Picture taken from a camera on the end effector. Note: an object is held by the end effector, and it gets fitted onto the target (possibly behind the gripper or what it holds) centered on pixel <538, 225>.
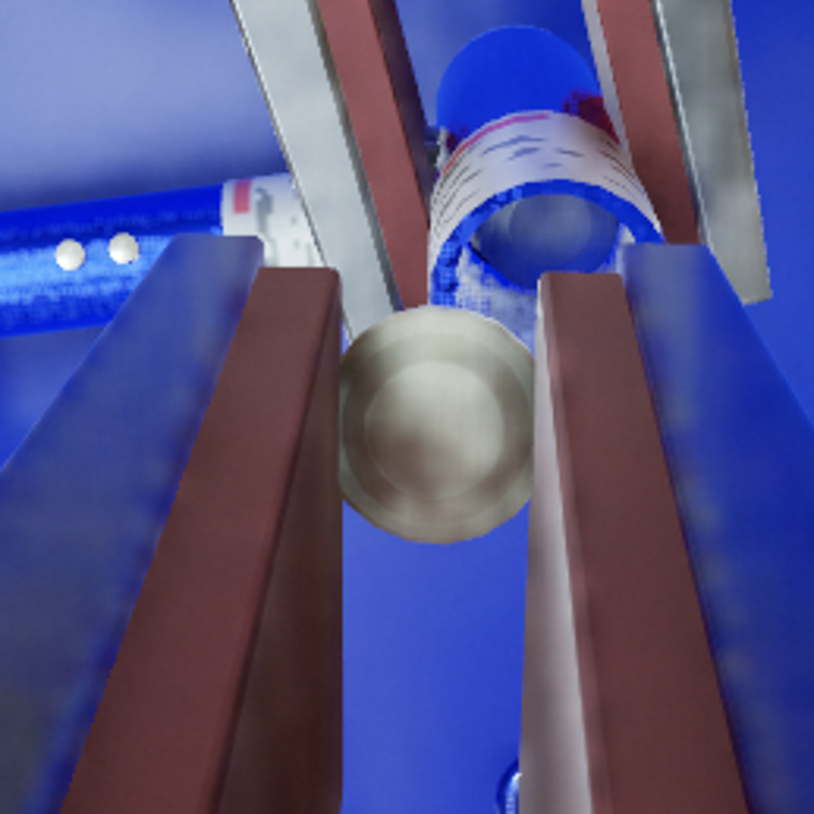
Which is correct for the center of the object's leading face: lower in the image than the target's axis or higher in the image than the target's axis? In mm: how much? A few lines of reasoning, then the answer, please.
Leading end at [438, 419], target at [538, 225]
Gap along the axis ≈ 43.2 mm
Pushed straight on, it lands at [455, 177]
Its miss has a component of 47.6 px toward the top of the picture
Scale that way ≈ 16.1 px/mm
Offset = 47.6 / 16.1 = 3.0 mm
So: 3.0 mm higher
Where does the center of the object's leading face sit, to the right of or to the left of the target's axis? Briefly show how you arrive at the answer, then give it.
Leading end at [438, 419], target at [538, 225]
Gap along the axis ≈ 43.2 mm
Pushed straight on, it lands at [455, 177]
Its miss has a component of 83.0 px to the left
Scale that way ≈ 16.43 px/mm
Offset = 83.0 / 16.43 = 5.1 mm
So: Left
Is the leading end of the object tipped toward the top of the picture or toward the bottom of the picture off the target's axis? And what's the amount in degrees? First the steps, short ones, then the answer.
Leading end at [438, 419]
10 mm back along its center line: [430, 450]
If it were straight, that would be at [430, 519]
The difference has a component of 65.3 px toward the top of the picture
At about 27.38 px/mm, that's 65.3 / 27.38 = 2.4 mm
Its back end leans asin(2.4 / 10) = 14° that way, so its leading end points toward the bottom of the picture
So: 14° down
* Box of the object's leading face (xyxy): [323, 304, 553, 532]
